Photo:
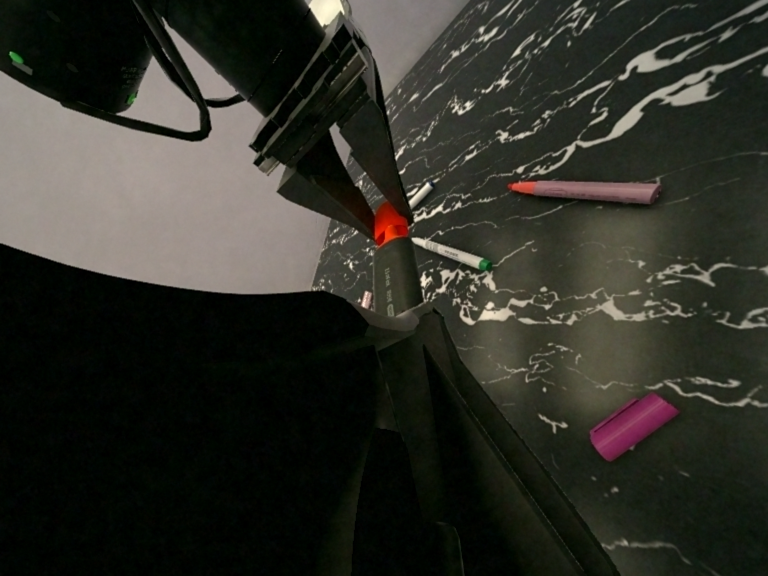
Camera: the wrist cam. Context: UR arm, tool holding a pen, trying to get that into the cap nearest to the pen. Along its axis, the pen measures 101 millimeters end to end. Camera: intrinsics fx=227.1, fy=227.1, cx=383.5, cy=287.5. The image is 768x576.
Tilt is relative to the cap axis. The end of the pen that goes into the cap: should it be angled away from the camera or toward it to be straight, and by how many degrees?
Toward the camera, 7°

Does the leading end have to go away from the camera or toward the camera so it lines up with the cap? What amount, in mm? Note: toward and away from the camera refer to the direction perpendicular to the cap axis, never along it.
away, 11.6 mm

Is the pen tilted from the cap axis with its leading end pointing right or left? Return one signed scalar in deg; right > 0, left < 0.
0

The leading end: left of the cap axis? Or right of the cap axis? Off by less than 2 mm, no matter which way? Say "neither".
neither
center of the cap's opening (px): [391, 237]
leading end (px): [390, 225]
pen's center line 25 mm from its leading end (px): [392, 249]
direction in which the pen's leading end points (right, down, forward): [-0.04, -0.75, 0.66]
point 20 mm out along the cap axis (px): [393, 257]
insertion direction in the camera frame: [-0.05, -0.83, 0.56]
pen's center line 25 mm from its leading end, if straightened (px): [393, 253]
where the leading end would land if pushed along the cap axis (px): [390, 224]
